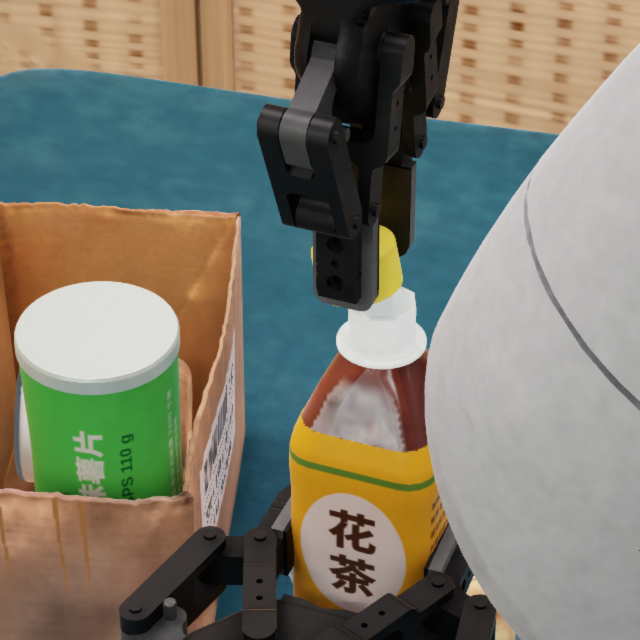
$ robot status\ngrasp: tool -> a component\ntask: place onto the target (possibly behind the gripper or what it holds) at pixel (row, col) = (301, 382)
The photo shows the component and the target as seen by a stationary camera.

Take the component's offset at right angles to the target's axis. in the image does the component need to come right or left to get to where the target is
right

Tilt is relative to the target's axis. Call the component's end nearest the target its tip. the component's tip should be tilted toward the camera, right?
no

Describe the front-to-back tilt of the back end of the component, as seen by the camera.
Leaning away from the camera

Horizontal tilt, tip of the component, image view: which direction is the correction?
Left
